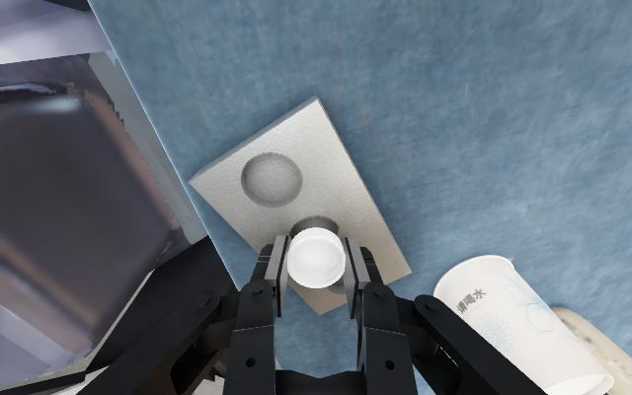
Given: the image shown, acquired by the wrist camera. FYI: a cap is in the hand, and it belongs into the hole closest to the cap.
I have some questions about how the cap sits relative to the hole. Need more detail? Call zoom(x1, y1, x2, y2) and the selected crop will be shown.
zoom(250, 210, 360, 320)
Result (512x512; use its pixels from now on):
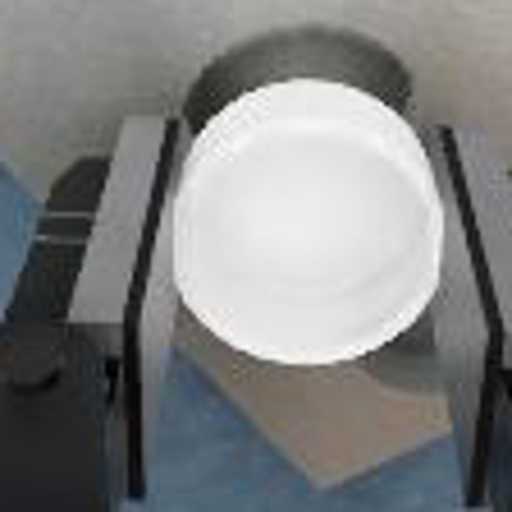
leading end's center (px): (306, 187)
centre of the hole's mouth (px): (301, 127)
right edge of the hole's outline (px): (420, 109)
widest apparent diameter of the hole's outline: 241 px
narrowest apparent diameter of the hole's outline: 192 px
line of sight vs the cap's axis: 31°
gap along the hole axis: 12.2 mm
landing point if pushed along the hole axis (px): (298, 126)
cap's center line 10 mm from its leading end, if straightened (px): (314, 244)
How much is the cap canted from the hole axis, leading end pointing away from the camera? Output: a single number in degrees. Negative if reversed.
11
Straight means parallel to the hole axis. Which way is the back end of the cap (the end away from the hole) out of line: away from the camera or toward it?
Toward it
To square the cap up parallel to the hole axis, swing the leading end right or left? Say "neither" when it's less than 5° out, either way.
neither
